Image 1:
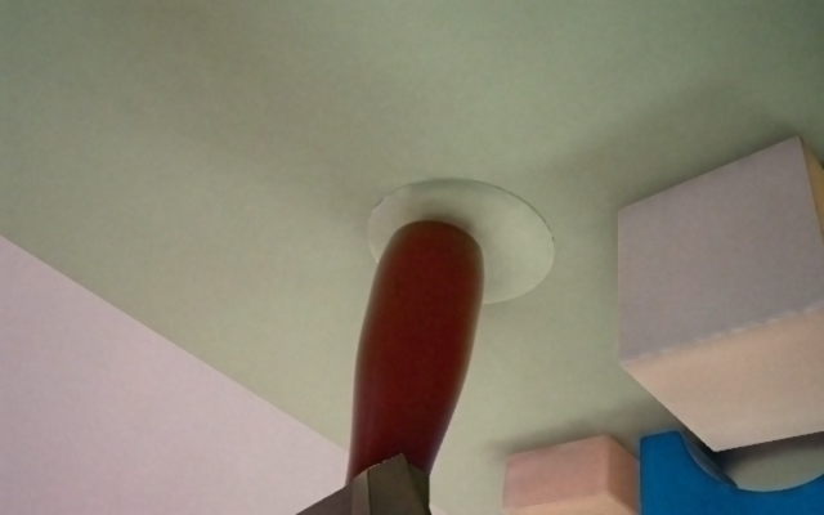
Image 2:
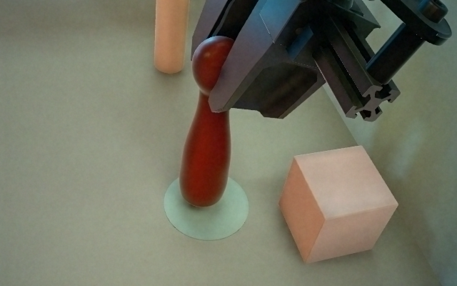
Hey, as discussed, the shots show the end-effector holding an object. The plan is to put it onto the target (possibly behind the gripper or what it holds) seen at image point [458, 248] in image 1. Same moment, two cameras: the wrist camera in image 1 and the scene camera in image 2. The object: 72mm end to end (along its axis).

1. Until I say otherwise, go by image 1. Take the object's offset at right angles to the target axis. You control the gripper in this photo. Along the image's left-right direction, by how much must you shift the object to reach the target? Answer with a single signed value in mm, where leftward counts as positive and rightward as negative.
-4 mm
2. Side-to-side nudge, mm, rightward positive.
4 mm
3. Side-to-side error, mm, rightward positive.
-4 mm
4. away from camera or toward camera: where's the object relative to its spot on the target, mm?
toward camera, 2 mm
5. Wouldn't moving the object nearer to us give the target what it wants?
No
